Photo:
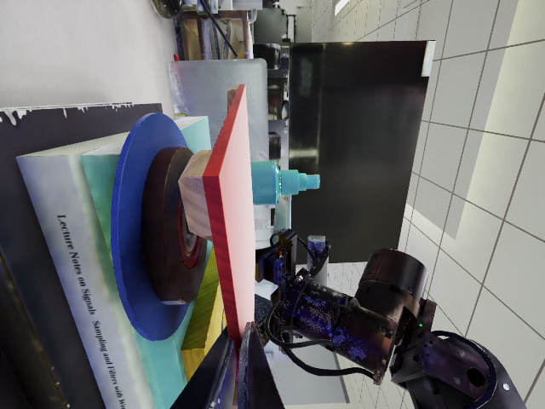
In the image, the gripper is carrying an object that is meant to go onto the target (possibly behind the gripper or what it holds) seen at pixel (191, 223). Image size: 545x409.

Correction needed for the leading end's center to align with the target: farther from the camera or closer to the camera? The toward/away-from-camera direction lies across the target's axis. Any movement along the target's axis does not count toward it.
Farther

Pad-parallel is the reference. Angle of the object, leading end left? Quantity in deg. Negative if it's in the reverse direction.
89

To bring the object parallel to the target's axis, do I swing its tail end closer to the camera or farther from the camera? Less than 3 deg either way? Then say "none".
none

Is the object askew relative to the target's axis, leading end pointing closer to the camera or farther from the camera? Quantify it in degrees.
0 deg

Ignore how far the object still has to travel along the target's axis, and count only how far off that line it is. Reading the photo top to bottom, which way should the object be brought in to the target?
Toward the top

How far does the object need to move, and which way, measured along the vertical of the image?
4.9 mm toward the top
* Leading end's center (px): [230, 230]
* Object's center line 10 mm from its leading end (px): [248, 230]
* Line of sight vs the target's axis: 75 deg
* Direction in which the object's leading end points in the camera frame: [-1.00, 0.03, -0.02]
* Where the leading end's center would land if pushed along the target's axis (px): [181, 232]
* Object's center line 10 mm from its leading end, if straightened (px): [248, 230]
